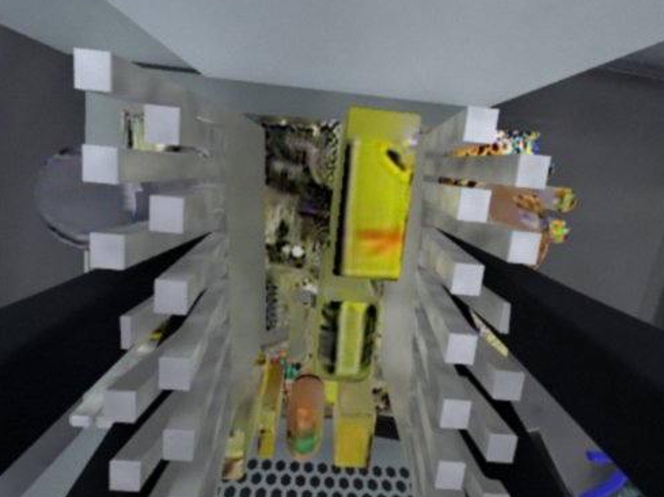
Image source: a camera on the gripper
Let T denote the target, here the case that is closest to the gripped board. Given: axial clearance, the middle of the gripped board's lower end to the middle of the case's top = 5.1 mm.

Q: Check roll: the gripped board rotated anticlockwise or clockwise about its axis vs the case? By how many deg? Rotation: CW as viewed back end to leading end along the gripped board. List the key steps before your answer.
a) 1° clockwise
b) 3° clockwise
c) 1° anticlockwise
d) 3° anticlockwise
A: Across its leading end, its midline runs from (130, 268) to (513, 286)
Matched to the case, that would run from (130, 260) to (512, 294)
So it's rolled about 3° anticlockwise
So: d

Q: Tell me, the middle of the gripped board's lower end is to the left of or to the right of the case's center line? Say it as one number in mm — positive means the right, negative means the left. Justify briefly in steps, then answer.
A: Leading end at (326, 277), case at (276, 275)
Gap along the axis ≈ 5.1 mm
Pushed straight on, it lands at (326, 272)
Its miss has a component of 48.1 px to the right
Scale that way ≈ 2.65 px/mm
Offset = 48.1 / 2.65 = 18.2 mm
So: 18.2

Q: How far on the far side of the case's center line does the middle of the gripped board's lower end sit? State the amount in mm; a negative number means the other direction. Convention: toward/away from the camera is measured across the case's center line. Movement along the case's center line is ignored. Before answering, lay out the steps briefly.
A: Leading end at (326, 277), case at (276, 275)
Gap along the axis ≈ 5.1 mm
Pushed straight on, it lands at (326, 272)
Its miss has a component of 13.7 px nearer to the camera
Scale that way ≈ 2.56 px/mm
Offset = 13.7 / 2.56 = 5.4 mm
So: -5.4

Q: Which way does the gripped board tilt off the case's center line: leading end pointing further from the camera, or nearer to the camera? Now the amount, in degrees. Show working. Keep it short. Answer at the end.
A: If it were straight, the gripped board would be seen about 23° from end-on
It's seen about 23° from end-on
Its back end leans 23 - 23 = 0°
So: 0°
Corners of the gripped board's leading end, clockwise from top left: (125, 106), (535, 133), (494, 420), (134, 409)
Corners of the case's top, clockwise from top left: (84, 59), (487, 107), (432, 452), (81, 430)
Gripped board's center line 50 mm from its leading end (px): (324, 395)
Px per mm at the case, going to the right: 2.7
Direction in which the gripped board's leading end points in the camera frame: [-0.02, -0.12, 0.99]
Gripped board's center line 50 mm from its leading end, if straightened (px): (326, 391)
